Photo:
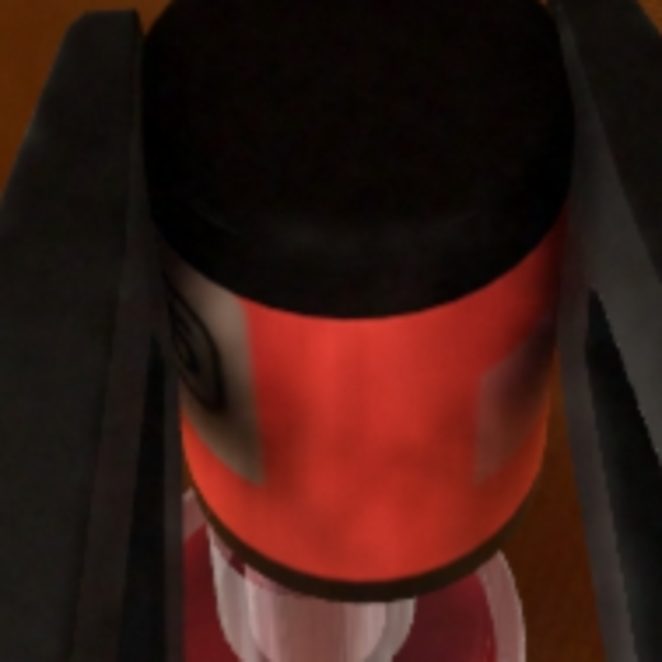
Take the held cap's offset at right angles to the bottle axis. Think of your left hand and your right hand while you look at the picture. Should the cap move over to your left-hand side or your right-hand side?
It should move over to the left-hand side.
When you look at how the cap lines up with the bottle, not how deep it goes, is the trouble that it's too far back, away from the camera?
Yes
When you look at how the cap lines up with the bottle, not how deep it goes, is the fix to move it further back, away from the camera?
No
